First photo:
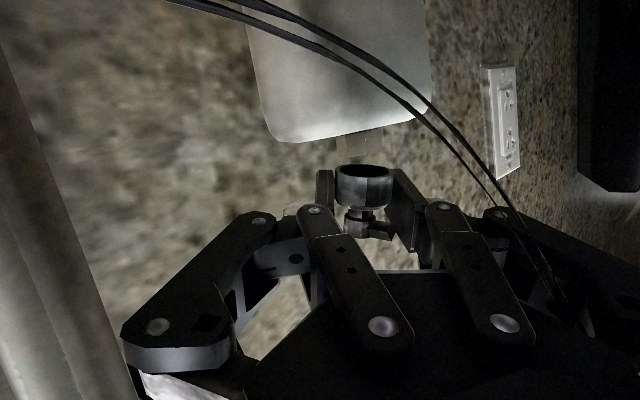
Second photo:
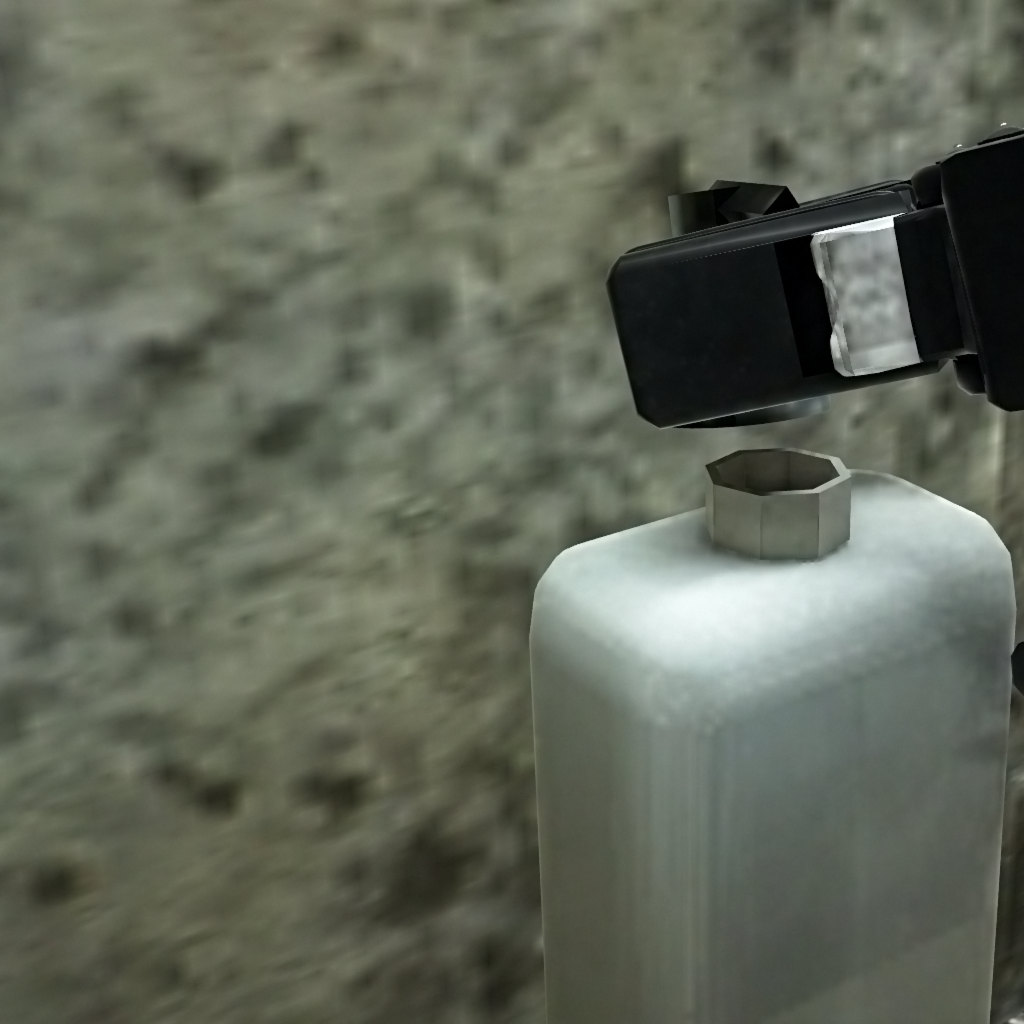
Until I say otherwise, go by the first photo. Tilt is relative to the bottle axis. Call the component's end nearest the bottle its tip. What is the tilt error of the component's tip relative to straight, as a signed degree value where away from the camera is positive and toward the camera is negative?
-7°
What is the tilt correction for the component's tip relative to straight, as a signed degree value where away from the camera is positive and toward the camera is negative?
+7°
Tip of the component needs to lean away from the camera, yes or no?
Yes
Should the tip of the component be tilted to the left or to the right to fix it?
The tip should be tilted to the left.
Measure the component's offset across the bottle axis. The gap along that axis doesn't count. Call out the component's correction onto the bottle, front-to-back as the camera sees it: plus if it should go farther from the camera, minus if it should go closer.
-4.6 mm
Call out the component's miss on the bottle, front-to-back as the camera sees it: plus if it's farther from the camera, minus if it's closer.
+4.6 mm
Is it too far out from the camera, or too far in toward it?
Too far out from the camera, 4.6 mm.
